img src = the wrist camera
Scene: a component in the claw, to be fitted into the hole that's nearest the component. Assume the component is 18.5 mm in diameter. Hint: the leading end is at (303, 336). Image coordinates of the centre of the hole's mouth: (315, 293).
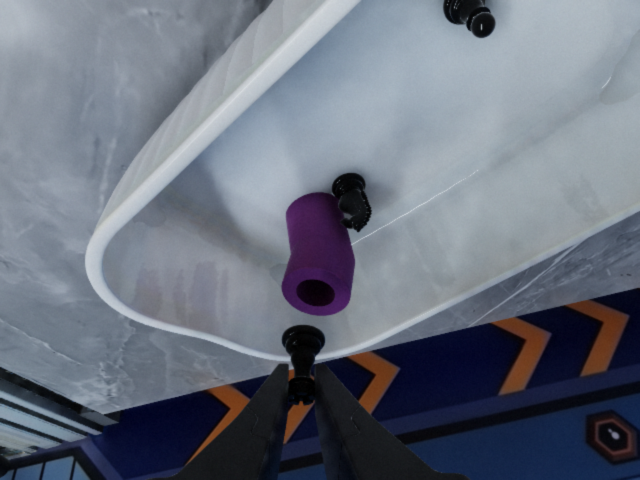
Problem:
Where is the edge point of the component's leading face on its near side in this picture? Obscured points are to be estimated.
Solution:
(306, 323)
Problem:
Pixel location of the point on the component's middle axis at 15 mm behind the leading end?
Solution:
(302, 367)
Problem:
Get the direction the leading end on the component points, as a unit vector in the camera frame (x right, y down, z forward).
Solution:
[0.00, -0.68, 0.73]
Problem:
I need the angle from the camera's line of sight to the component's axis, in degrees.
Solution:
55
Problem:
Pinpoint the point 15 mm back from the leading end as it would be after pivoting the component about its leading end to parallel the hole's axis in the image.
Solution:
(296, 366)
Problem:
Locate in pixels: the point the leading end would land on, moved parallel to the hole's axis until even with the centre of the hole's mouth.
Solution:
(315, 283)
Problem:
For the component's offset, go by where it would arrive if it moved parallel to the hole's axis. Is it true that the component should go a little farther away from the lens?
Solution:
Yes
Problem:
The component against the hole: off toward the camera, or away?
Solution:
toward the camera
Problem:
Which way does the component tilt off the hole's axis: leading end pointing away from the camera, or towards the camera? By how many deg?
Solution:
1° towards
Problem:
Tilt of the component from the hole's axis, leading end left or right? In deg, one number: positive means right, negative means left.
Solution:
-9
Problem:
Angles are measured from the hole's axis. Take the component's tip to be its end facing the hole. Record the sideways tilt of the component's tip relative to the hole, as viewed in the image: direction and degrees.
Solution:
Left, 9°
